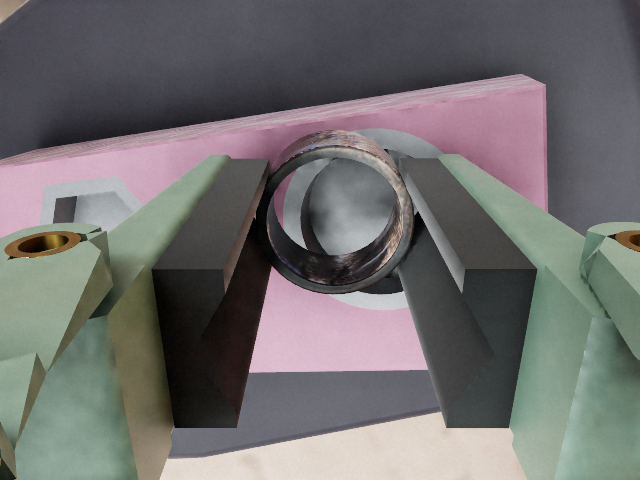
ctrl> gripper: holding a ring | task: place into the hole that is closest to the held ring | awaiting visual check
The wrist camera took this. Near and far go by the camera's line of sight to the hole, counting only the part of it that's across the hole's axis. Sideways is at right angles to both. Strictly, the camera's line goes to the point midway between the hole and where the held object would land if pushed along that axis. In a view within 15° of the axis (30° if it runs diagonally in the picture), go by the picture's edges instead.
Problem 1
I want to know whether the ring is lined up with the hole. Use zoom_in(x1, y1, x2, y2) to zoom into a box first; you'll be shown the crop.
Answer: zoom_in(100, 0, 490, 390)
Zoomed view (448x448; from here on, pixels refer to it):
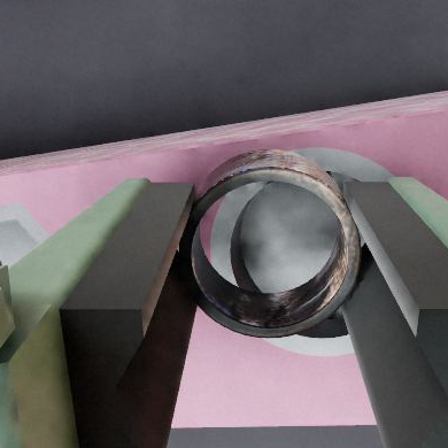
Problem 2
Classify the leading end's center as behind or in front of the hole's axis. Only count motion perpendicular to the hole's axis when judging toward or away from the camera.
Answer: In front
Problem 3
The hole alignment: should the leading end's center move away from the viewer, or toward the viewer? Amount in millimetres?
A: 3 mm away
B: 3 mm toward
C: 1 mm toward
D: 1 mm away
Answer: A
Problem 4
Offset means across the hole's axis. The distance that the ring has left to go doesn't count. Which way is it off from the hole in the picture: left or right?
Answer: Left
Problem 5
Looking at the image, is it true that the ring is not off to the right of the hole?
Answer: Yes
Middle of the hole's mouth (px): [316, 259]
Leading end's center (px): [268, 230]
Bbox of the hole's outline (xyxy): [230, 170, 408, 337]
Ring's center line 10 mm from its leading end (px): [269, 249]
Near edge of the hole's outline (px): [355, 178]
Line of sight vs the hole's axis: 21°
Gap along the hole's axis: 4 mm
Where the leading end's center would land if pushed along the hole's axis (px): [272, 224]
